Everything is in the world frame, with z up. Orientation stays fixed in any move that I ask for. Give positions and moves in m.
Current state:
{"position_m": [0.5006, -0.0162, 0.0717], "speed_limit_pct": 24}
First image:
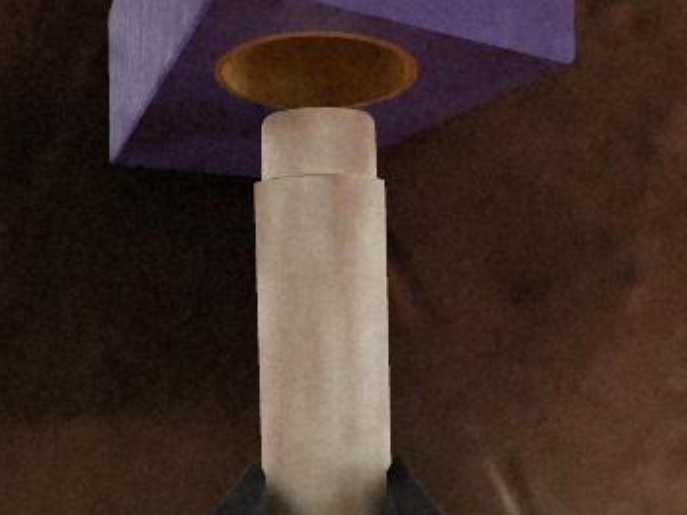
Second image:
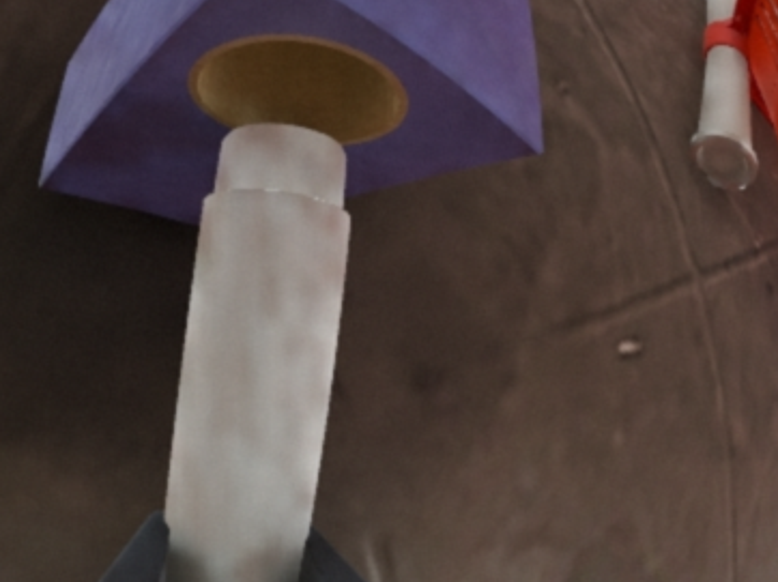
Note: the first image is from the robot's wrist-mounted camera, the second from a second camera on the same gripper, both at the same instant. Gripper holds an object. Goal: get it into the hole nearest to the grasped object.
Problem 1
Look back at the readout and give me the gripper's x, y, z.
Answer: [0.5006, -0.0162, 0.0717]
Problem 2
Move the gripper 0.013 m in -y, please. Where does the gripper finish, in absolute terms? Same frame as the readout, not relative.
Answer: [0.5006, -0.0292, 0.0717]
